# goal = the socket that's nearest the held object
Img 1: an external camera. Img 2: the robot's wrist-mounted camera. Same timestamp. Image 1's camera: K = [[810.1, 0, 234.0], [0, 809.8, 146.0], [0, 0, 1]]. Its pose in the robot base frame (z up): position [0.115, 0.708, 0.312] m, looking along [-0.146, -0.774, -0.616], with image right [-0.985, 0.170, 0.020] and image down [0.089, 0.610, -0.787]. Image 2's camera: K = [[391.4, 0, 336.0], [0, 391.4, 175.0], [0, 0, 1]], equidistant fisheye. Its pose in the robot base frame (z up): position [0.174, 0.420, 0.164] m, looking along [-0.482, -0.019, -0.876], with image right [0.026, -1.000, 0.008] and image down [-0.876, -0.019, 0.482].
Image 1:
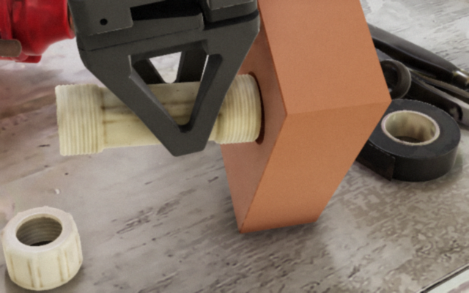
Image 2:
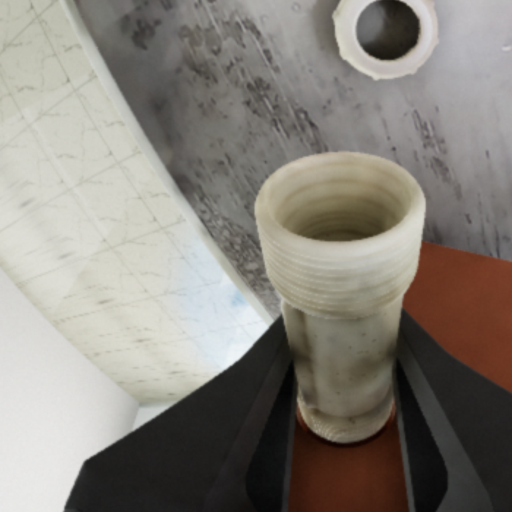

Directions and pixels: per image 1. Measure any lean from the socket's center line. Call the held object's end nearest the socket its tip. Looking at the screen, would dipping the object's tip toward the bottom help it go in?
No
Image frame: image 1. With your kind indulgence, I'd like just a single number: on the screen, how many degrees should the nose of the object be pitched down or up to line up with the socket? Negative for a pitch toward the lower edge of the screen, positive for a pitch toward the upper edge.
+3°
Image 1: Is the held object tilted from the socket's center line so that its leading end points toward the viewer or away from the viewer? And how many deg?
1° away
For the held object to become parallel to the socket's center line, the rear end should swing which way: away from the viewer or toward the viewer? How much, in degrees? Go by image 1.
1° away
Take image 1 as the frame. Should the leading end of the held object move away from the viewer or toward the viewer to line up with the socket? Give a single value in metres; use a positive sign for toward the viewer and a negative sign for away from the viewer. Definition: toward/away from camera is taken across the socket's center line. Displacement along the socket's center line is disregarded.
0.000
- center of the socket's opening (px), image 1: (254, 108)
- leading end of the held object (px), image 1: (252, 107)
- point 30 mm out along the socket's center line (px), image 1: (190, 116)
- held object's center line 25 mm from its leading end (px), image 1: (198, 111)
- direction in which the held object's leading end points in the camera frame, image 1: [0.97, -0.07, 0.23]
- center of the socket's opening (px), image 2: (345, 403)
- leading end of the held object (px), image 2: (345, 402)
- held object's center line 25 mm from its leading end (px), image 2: (345, 368)
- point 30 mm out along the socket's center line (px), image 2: (342, 355)
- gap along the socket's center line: 0.001 m
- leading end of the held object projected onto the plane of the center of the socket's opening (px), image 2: (345, 404)
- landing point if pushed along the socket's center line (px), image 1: (254, 107)
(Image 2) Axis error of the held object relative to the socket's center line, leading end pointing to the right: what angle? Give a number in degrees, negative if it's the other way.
-1
